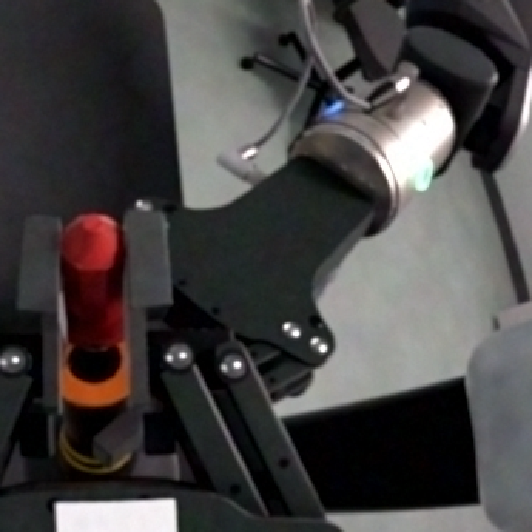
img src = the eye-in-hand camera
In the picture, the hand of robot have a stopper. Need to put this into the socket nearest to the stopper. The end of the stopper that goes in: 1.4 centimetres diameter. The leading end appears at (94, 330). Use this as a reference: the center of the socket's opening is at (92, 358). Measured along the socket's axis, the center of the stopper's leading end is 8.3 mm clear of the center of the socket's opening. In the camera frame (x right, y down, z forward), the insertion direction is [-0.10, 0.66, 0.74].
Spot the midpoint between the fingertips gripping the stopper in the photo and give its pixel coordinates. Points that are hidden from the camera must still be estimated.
(92, 221)
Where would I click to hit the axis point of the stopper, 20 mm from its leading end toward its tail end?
(93, 291)
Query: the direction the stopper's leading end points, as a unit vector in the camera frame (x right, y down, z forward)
[-0.11, 0.57, 0.81]
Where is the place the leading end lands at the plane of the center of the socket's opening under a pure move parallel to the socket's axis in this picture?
(95, 346)
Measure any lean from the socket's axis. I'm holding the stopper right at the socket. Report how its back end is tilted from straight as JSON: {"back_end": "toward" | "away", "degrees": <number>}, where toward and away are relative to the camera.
{"back_end": "toward", "degrees": 7}
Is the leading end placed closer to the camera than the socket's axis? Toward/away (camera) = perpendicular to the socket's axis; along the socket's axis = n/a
No
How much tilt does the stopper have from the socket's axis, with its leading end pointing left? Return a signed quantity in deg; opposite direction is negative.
0
